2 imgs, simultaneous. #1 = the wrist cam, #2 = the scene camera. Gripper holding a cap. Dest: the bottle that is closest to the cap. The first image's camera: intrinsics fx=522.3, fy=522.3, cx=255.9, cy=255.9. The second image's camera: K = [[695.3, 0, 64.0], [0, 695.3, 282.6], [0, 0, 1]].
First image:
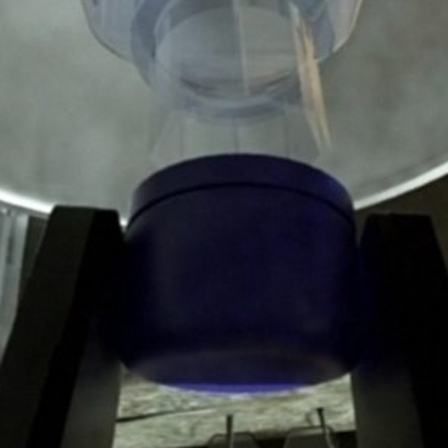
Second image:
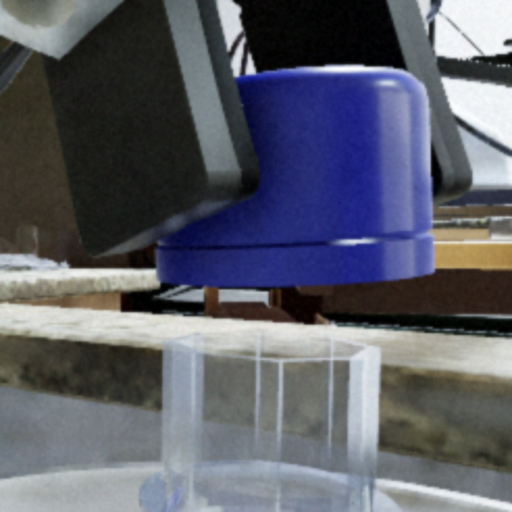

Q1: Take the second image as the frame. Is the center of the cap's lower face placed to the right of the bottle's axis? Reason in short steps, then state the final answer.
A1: Leading end at [287, 273], bottle at [268, 343]
Gap along the axis ≈ 8.9 mm
Pushed straight on, it lands at [285, 346]
Its miss has a component of 17.3 px right
Scale that way ≈ 8.43 px/mm
Offset = 17.3 / 8.43 = 2.1 mm
Final answer: Yes
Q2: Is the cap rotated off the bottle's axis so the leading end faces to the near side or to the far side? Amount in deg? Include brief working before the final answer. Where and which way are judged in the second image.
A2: Leading end at [287, 273]
20 mm back along its center line: [281, 106]
If it were straight, that would be at [289, 107]
The difference has a component of 1.3 px to the near side
At about 1.6 px/mm, that's 1.3 / 1.6 = 0.8 mm
Its tail end leans asin(0.8 / 20) = 2° that way, so its leading end points to the far side
Final answer: 2° to the far side
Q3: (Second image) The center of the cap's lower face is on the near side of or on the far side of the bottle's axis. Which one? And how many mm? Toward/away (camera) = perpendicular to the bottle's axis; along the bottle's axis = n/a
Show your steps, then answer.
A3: The second image: leading end at [287, 273], bottle at [268, 343]
The first image: leading end at [241, 220], bottle at [241, 156]
Let g be the gap along the axis, d the offset away from the second image's camera, and s the offset to the right in the second image
s ≈ 2.1 mm
In the second image it looks 8.5 mm out along the axis: 0.99 g + 0.13 d = 8.5
In the first image it looks -0.6 mm across the axis (right is positive): 0.82 d + 0.58 s = -0.6
Solving: g = 8.9 mm, d = -2.2 mm
Final answer: 2.2 mm to the near side
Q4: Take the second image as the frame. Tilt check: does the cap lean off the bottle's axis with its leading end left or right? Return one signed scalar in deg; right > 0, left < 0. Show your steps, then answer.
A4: Leading end at [287, 273]
20 mm back along its center line: [281, 106]
If it were straight, that would be at [289, 107]
The difference has a component of 7.8 px left
At about 8.79 px/mm, that's 7.8 / 8.79 = 0.9 mm
Its tail end leans asin(0.9 / 20) = 3° that way, so its leading end points right
Final answer: 3
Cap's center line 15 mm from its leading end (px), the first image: [241, 321]
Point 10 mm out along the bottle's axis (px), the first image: [245, 216]
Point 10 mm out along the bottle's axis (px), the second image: [269, 264]
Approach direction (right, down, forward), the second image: [0.00, 1.00, 0.05]
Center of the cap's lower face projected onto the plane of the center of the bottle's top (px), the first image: [238, 168]
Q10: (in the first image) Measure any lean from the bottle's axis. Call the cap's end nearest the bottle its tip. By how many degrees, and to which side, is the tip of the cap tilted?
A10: 3° to the right
